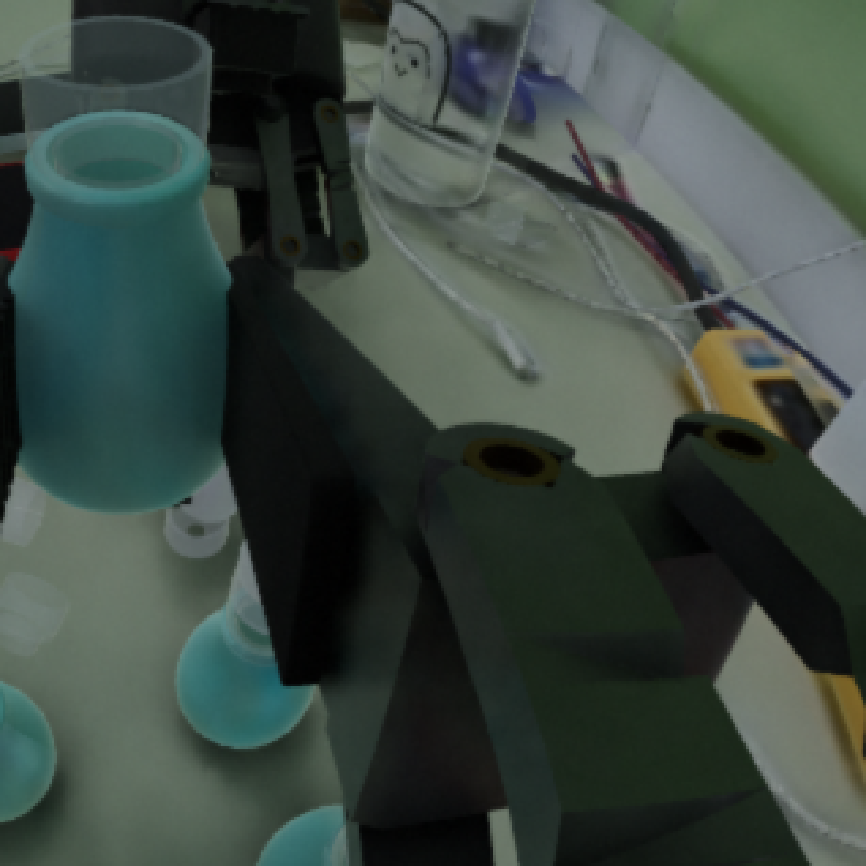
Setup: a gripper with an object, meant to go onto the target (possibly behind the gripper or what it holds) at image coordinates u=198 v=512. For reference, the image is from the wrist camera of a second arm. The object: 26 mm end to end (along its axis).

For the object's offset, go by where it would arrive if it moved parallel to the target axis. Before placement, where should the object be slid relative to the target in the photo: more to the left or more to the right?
It should be slid more to the left.
